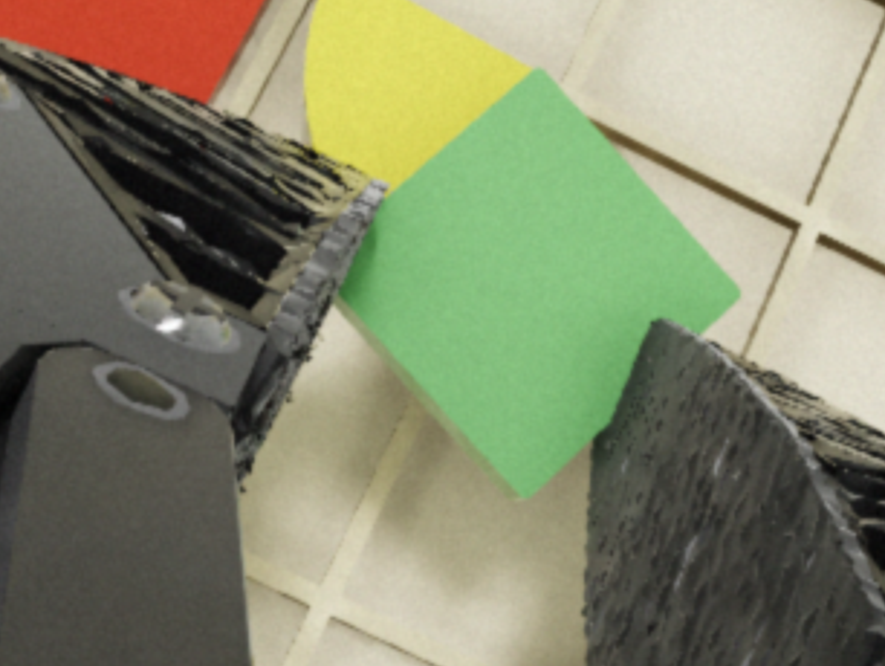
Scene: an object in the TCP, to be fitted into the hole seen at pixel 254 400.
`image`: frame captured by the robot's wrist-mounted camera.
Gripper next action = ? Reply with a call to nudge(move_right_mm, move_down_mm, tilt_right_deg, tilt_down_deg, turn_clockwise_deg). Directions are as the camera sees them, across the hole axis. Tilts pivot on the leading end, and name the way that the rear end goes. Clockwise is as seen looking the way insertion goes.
nudge(-21.4, 4.8, -1, -4, -22)
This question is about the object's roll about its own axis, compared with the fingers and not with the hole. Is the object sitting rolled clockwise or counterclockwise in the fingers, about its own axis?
clockwise
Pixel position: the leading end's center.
(520, 288)
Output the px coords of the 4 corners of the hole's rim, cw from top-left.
(189, 218), (439, 340), (320, 589), (58, 464)
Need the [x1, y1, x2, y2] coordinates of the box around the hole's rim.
[58, 218, 439, 589]
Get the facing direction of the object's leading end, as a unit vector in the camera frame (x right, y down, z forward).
[-0.20, 0.15, 0.97]
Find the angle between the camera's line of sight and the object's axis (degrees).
16°
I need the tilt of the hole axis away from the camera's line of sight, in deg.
11°
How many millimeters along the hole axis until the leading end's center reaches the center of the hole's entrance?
Can't tell exactly when looking along the axis: about 22 to 41 mm. A look from the side would settle it.
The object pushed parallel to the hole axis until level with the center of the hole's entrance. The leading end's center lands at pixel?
(465, 361)
